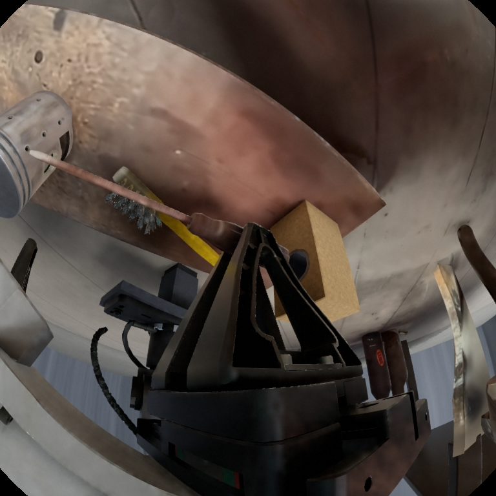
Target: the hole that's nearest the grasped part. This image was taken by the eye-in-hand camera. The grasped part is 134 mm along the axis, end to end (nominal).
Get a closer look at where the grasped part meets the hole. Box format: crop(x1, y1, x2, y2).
crop(200, 180, 380, 360)
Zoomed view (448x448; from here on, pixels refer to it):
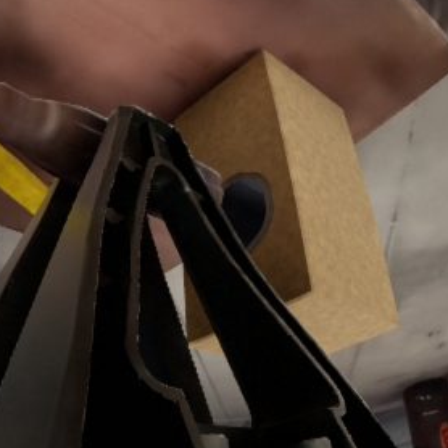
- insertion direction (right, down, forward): [0.80, 0.37, 0.48]
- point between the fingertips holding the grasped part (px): (119, 143)
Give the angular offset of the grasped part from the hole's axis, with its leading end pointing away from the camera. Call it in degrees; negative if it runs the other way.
1
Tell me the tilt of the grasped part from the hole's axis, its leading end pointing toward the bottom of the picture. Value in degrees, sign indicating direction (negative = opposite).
-1
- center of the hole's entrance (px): (235, 217)
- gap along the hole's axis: 14.8 mm
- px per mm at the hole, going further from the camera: 2.7
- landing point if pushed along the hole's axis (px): (251, 223)
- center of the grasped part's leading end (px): (206, 202)
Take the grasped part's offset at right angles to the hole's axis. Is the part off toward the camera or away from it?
toward
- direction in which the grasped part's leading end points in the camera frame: [0.80, 0.34, 0.50]
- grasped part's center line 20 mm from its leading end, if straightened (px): (135, 168)
